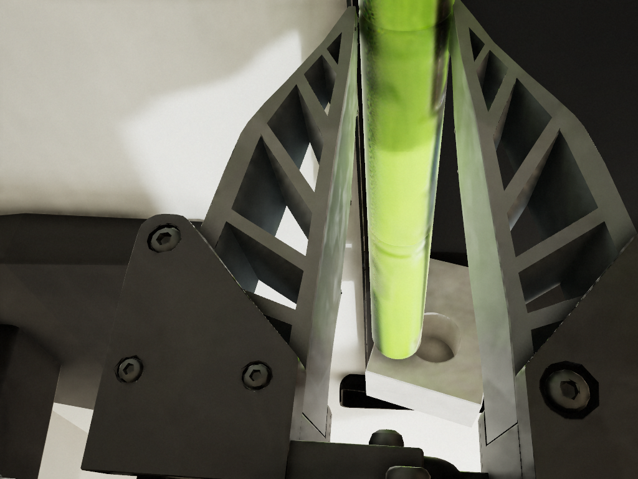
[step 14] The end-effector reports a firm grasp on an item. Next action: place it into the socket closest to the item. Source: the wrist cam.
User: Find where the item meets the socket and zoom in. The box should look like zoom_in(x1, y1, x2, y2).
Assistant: zoom_in(330, 200, 540, 410)
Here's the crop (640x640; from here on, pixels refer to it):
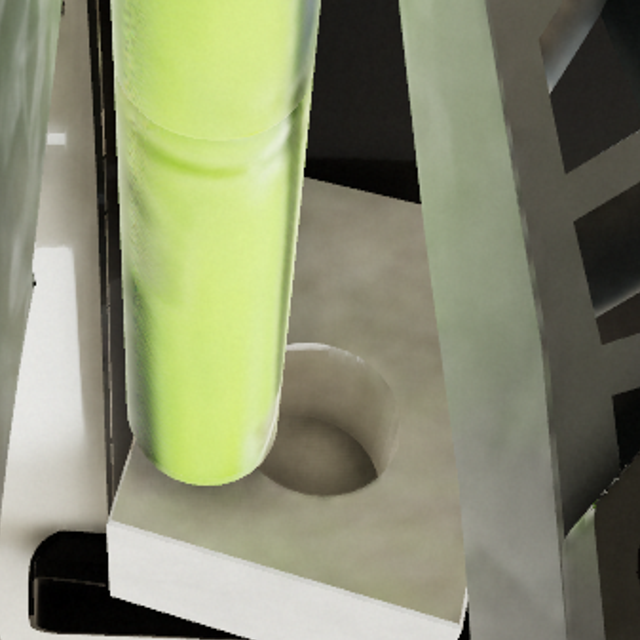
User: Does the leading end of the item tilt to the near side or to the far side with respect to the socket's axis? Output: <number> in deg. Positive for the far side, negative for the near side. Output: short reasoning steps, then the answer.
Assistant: If it were straight, the item would be seen about 25° from end-on
It's seen about 29° from end-on
Its rear end leans 29 - 25 = 4° to the far side, so its leading end points to the near side
Final answer: -4
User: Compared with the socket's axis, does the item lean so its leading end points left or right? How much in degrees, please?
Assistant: 1° right
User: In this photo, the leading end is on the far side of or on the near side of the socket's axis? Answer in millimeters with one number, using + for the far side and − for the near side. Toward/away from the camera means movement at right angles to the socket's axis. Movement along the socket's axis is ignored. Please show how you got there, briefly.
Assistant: Leading end at (203, 423), socket at (315, 417)
Gap along the axis ≈ 3.2 mm
Pushed straight in, it lands at (203, 433)
Its miss has a component of 34.3 px to the near side
Scale that way ≈ 7.09 px/mm
Offset = 34.3 / 7.09 = 4.8 mm
Final answer: -4.8
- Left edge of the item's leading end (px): (132, 412)
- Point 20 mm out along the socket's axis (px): (329, 347)
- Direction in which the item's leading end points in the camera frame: [0.09, 0.63, 0.77]
